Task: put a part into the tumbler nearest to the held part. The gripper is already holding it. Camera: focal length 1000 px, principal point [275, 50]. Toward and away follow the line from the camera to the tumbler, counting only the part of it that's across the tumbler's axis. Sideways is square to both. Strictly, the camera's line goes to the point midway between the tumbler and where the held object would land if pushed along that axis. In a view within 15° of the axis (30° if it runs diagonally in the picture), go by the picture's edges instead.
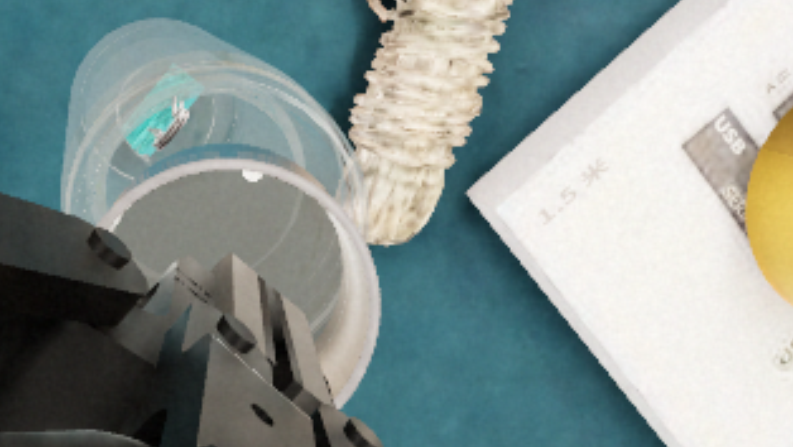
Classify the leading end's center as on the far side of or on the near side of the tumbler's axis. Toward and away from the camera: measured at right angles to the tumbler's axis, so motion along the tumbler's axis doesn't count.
far side
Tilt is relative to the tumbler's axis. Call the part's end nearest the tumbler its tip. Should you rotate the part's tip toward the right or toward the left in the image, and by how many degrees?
Toward the left, 7°
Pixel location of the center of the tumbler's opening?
[224, 225]
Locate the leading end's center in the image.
[225, 270]
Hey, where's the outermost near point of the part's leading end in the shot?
[167, 155]
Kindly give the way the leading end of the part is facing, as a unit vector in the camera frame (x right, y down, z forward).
[-0.06, -0.09, 0.99]
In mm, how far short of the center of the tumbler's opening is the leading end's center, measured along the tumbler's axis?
19.6 mm
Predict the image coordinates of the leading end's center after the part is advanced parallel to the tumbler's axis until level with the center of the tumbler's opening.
[211, 241]
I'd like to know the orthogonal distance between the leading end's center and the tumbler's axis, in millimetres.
4.1
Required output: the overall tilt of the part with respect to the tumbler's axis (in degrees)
7
